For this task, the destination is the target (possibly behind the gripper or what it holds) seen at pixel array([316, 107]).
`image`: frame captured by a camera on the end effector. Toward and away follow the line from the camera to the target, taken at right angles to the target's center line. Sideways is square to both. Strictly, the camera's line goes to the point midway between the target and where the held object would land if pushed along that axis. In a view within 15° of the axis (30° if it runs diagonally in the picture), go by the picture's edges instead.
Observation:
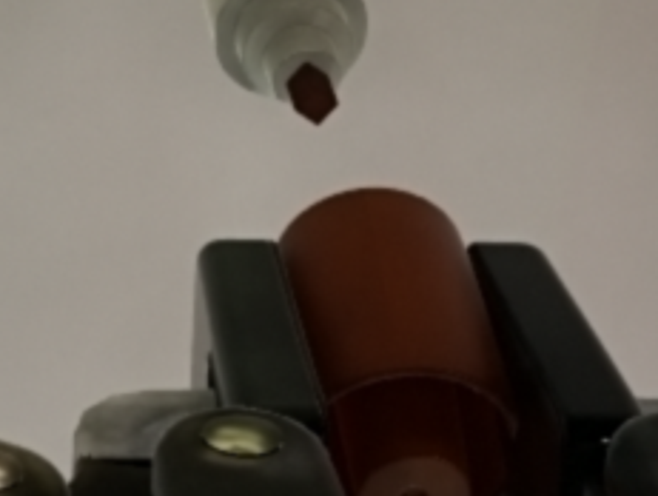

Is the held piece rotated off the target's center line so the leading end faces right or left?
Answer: Right
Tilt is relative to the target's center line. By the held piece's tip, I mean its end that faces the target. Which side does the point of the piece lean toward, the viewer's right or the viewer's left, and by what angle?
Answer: The viewer's right, 5°
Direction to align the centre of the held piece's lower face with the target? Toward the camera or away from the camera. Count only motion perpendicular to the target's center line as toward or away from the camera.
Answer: Toward
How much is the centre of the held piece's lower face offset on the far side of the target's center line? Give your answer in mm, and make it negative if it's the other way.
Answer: +1.6
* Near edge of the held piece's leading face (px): (341,189)
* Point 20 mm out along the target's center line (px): (352,211)
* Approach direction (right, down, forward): [-0.03, -0.50, 0.86]
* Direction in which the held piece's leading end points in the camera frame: [0.03, -0.55, 0.83]
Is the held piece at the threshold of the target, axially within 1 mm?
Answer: No
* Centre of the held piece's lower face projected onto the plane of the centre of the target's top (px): (318,121)
